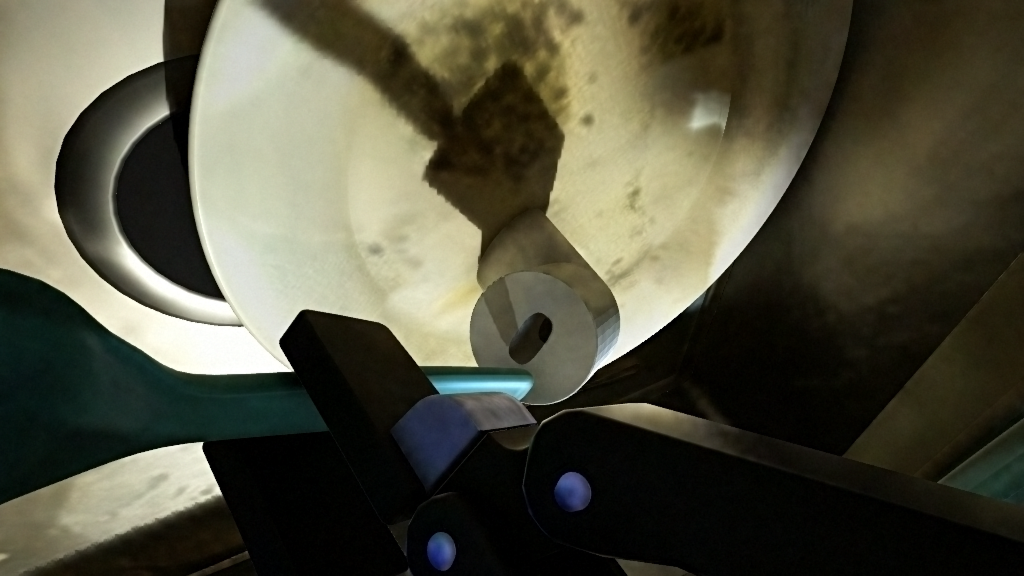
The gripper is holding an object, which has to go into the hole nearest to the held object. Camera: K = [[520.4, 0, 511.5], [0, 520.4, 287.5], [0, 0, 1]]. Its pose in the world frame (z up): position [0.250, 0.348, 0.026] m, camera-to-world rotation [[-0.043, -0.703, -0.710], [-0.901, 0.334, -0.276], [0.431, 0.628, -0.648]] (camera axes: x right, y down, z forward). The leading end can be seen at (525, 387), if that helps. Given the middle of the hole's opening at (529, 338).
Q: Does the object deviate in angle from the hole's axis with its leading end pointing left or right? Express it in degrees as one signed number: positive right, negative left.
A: 4
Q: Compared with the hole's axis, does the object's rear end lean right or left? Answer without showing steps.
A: Left
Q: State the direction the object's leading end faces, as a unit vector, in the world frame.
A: [-0.75, -0.60, -0.29]
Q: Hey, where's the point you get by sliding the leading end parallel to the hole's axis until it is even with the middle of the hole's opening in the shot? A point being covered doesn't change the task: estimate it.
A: (527, 385)
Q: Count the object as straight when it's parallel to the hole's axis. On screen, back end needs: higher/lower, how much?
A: Lower, 15°
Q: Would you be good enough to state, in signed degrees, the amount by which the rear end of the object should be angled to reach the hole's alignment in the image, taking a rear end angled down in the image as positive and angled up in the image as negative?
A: +15°
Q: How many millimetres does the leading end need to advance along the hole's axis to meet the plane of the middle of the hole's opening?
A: 2 mm
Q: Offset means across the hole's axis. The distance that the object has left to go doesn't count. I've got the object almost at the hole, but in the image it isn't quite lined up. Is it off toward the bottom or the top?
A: bottom
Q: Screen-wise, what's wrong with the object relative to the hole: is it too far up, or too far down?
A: It's too far down on the screen.
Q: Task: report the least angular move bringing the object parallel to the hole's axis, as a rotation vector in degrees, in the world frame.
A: [6, -12, 8]
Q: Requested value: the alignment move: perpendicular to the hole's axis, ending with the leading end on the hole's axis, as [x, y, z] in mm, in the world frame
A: [12.9, -5.3, -8.4]
